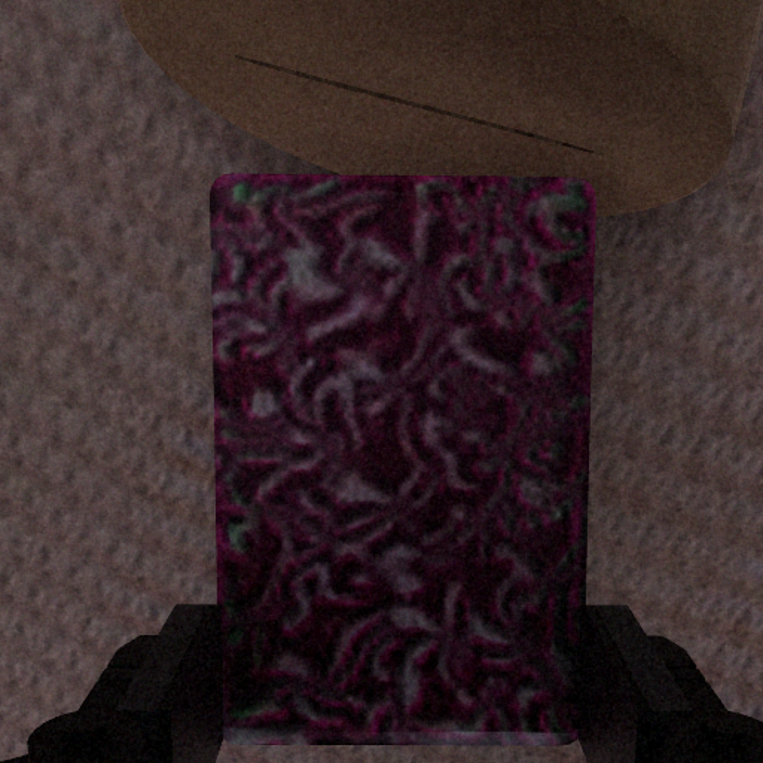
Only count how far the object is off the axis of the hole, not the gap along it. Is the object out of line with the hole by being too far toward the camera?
Yes
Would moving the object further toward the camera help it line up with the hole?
No
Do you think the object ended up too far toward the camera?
Yes
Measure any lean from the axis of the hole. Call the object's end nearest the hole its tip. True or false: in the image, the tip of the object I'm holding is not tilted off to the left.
False
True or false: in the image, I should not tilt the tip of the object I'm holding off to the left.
True
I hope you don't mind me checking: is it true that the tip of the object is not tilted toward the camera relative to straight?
No
